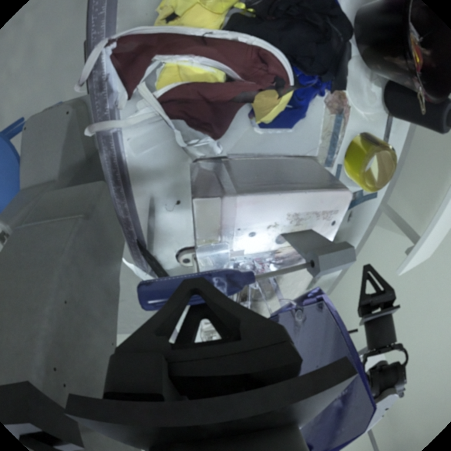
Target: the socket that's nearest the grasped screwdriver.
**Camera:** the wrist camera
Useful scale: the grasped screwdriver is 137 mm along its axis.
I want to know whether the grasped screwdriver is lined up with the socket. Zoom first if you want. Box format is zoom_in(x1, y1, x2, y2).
zoom_in(240, 210, 340, 310)
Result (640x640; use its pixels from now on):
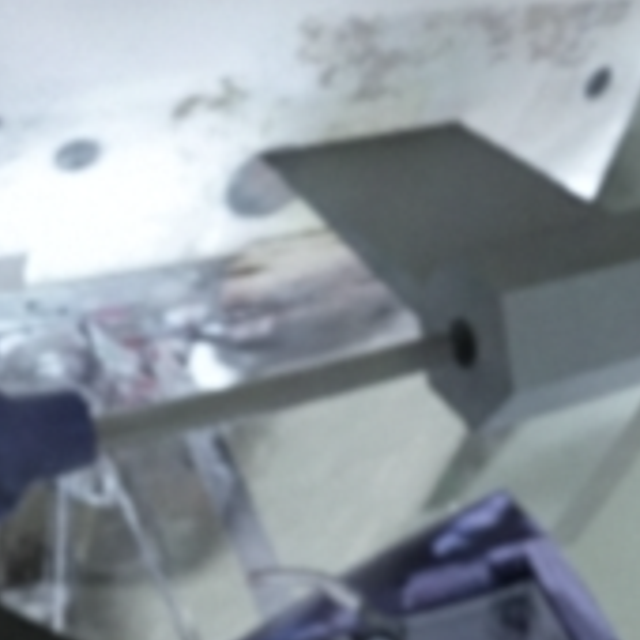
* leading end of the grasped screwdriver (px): (444, 348)
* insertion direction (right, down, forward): [0.98, -0.12, 0.18]
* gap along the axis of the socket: 1.4 mm
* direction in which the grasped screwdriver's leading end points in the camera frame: [0.96, -0.14, 0.23]
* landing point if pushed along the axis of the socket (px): (453, 346)
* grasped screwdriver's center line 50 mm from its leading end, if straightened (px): (93, 426)
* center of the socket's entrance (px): (462, 343)

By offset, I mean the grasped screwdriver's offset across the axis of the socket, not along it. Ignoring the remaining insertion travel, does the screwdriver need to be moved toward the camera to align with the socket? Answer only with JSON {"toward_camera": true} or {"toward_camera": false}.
{"toward_camera": true}

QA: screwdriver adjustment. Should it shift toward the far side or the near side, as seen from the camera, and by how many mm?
Near side, 2.4 mm

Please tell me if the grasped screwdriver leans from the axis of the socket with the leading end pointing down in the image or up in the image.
up

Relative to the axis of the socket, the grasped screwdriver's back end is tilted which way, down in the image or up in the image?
down
